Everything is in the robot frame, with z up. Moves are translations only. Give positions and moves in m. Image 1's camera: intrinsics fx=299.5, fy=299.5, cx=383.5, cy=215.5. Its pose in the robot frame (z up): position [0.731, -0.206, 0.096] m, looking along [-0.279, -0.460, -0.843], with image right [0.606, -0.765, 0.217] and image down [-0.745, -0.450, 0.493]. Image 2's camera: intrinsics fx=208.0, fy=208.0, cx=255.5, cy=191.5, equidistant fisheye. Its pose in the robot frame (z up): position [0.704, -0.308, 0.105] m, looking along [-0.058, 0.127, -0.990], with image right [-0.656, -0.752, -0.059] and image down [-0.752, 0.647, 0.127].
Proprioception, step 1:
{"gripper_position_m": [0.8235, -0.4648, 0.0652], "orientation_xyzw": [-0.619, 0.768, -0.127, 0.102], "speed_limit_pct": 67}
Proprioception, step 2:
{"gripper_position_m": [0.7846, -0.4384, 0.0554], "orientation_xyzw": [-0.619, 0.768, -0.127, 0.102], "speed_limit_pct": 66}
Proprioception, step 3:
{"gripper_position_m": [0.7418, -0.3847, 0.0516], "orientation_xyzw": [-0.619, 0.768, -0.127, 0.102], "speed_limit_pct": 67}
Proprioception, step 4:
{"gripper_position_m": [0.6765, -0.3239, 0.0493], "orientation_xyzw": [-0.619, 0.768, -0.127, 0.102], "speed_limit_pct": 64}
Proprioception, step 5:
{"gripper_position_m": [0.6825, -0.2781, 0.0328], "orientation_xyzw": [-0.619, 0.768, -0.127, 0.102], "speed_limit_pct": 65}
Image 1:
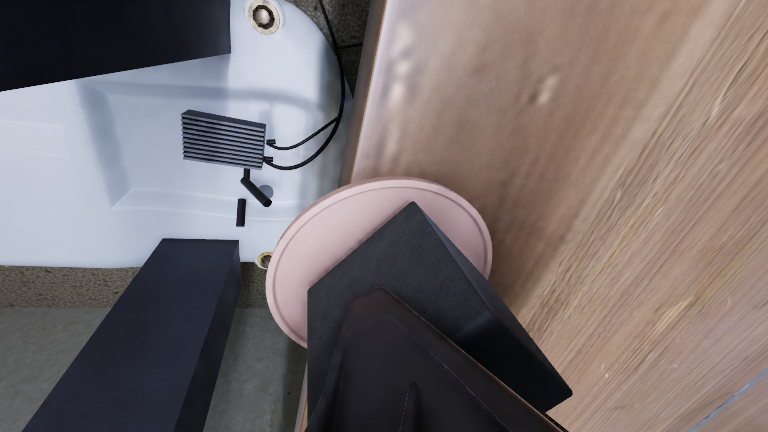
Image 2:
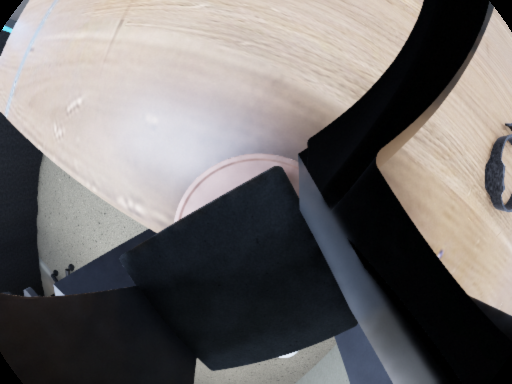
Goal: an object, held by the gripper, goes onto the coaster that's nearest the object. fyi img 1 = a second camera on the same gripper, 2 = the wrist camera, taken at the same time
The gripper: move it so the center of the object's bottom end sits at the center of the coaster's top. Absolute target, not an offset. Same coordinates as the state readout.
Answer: [0.6762, -0.2761, 0.0282]
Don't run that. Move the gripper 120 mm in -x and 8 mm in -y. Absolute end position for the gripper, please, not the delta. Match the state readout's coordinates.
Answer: [0.5625, -0.2861, 0.0328]
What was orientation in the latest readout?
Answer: [-0.619, 0.768, -0.127, 0.102]
